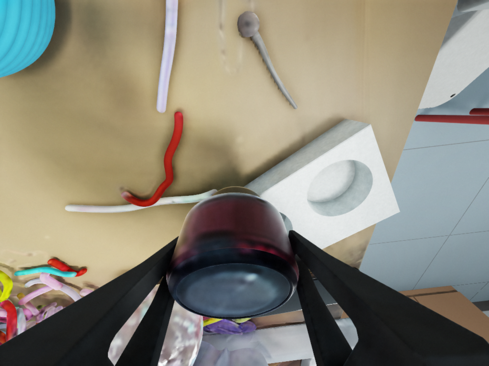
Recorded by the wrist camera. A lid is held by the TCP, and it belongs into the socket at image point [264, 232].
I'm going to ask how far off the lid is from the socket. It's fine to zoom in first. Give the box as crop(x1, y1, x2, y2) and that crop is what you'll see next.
crop(90, 40, 390, 340)
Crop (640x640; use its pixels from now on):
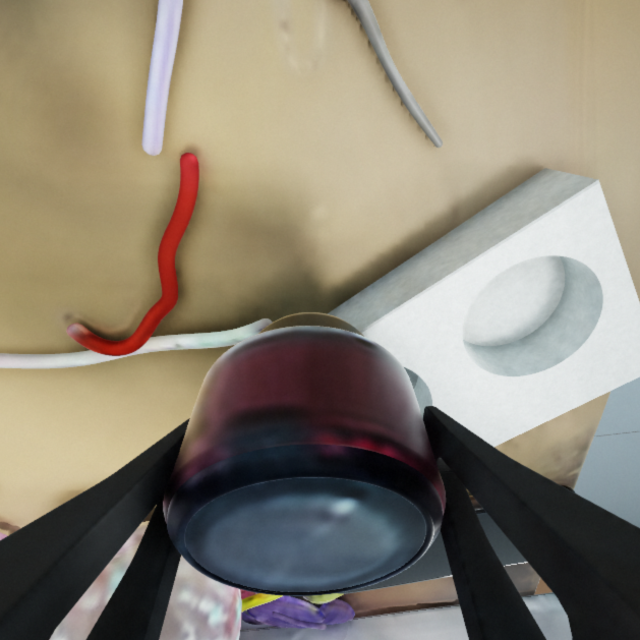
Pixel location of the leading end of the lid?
(311, 359)
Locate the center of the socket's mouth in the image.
(371, 411)
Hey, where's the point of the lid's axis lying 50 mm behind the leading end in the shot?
(311, 483)
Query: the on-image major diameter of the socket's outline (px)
122 px
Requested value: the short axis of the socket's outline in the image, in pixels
90 px
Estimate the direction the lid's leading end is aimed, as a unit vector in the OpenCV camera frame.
[-0.04, -0.54, 0.84]
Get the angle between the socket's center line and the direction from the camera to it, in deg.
46.1°
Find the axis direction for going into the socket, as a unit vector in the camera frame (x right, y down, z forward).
[-0.05, -0.47, 0.88]
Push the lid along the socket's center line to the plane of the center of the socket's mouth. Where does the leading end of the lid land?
(311, 353)
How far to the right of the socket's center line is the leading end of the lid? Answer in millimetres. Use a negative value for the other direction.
-22.3
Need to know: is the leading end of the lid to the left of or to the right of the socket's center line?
left
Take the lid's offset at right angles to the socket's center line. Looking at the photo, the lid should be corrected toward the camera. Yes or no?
No
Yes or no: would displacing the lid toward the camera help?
No
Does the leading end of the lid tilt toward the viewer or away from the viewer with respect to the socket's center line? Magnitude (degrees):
toward, 4.4°
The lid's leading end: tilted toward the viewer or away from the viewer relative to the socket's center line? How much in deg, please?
toward, 4.4°
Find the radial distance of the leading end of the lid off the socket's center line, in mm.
41.8 mm
